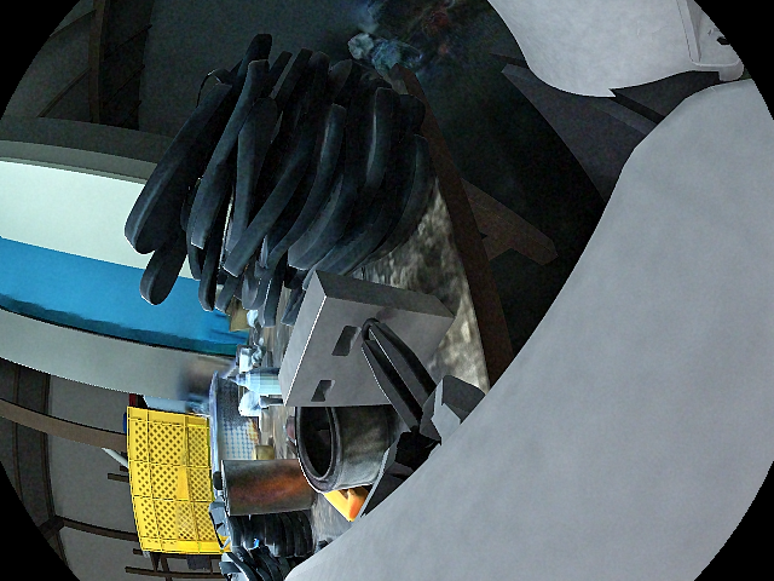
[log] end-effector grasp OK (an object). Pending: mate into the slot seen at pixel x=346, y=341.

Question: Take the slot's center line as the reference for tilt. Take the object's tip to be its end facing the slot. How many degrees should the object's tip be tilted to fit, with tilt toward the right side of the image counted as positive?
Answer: 3°
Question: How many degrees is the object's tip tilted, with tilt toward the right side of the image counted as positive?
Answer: -3°
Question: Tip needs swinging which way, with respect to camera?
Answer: Away from the camera.
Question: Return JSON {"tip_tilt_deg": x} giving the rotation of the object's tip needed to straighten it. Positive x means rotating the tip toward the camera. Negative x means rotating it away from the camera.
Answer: {"tip_tilt_deg": -2}
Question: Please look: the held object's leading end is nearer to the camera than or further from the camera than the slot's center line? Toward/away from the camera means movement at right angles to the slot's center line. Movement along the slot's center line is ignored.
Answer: nearer
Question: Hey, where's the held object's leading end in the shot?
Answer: [364, 323]
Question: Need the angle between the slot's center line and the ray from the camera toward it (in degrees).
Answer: 46°
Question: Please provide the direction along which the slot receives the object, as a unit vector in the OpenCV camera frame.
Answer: [-0.40, -0.53, 0.75]
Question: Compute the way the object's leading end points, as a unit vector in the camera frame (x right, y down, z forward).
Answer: [-0.46, -0.53, 0.72]
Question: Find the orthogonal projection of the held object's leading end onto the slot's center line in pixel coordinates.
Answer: [347, 343]
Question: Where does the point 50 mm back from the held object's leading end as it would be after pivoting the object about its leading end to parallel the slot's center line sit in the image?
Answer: [408, 398]
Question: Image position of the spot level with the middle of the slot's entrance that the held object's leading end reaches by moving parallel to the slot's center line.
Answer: [363, 321]
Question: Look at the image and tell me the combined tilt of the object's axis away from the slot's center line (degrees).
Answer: 4°
